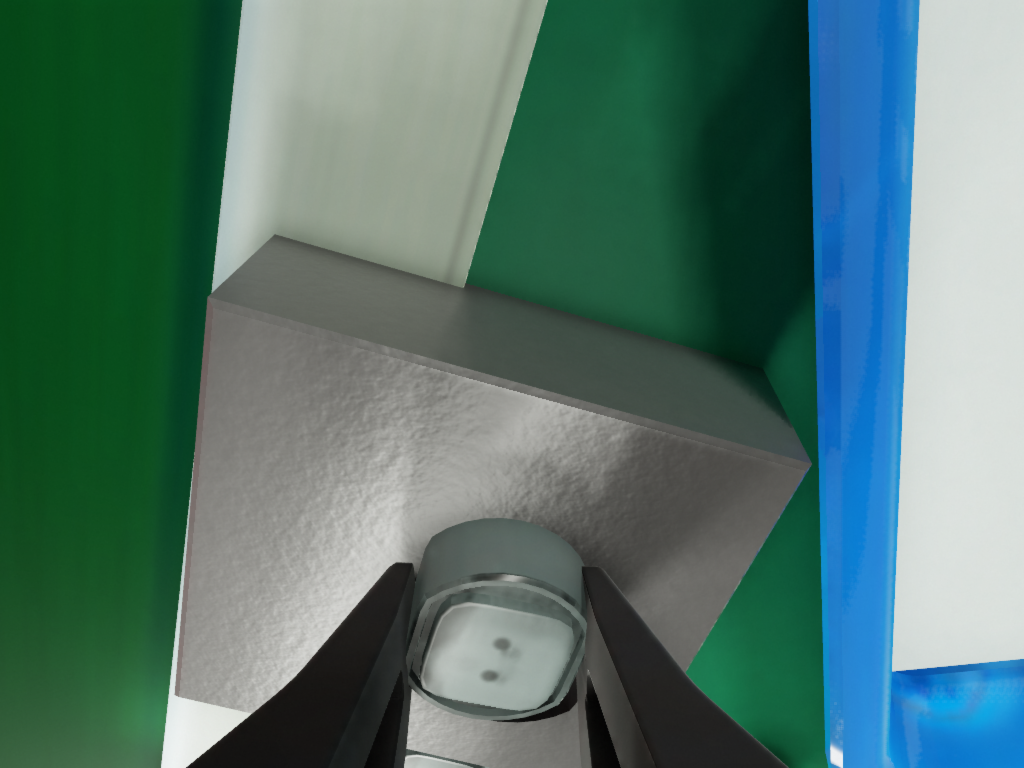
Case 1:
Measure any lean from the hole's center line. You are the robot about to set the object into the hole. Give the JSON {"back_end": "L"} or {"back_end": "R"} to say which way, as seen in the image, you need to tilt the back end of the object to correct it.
{"back_end": "L"}
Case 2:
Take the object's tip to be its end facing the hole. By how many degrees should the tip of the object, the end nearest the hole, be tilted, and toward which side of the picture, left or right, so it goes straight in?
4° to the right
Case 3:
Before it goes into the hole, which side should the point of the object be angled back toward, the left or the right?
It should be angled back toward the right.
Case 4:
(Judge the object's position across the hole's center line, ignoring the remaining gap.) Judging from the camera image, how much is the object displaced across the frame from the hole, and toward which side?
2.4 mm toward the left
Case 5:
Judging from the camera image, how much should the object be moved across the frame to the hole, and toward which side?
2.4 mm toward the right
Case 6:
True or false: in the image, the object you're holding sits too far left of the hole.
True
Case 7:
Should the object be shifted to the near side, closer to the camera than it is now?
No
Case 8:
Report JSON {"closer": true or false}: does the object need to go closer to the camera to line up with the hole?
{"closer": false}
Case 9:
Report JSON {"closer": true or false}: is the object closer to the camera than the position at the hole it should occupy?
{"closer": true}
